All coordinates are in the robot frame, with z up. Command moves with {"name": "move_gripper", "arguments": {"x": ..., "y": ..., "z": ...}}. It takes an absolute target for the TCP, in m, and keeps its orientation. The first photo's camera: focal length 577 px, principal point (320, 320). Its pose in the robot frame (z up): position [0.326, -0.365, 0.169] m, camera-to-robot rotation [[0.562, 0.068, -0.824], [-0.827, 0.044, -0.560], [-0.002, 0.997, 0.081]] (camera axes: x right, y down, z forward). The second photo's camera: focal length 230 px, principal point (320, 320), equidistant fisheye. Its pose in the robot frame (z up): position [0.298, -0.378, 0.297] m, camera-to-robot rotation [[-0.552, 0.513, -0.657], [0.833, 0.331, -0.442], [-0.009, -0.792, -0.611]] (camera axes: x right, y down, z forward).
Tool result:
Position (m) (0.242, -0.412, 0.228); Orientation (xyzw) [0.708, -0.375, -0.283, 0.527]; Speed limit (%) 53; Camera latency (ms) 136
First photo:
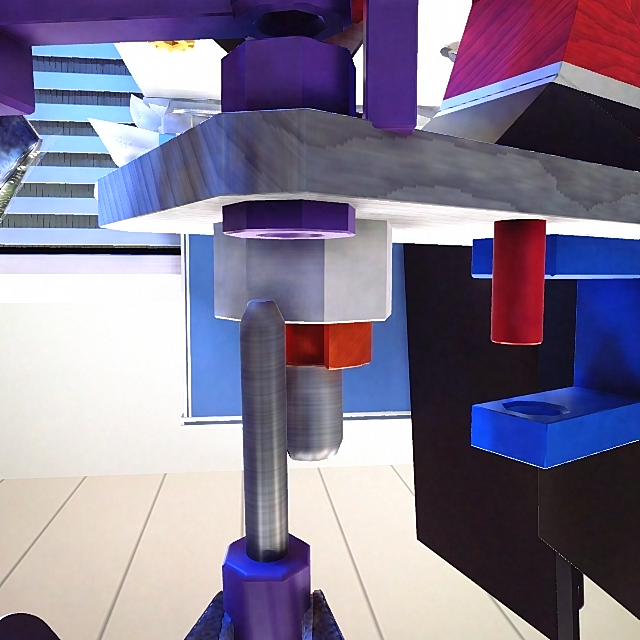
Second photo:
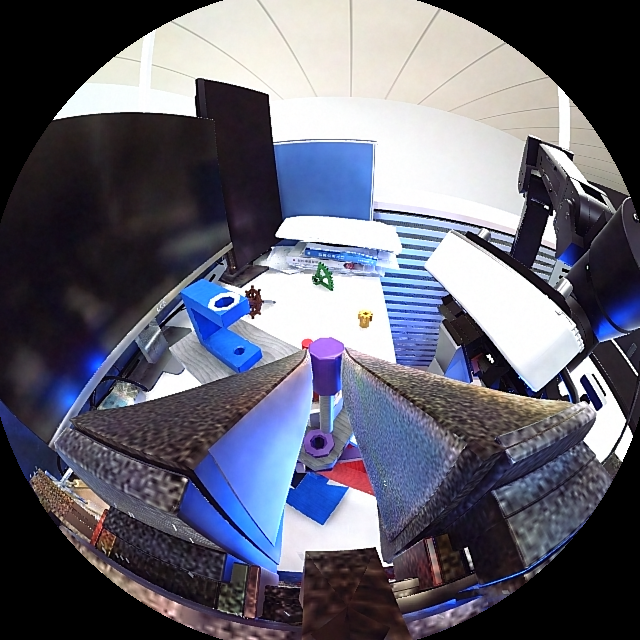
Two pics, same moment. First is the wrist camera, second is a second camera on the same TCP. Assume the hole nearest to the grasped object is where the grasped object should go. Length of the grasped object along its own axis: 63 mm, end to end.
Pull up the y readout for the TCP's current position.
-0.412

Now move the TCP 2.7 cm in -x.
{"name": "move_gripper", "arguments": {"x": 0.215, "y": -0.412, "z": 0.228}}

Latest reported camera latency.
136 ms
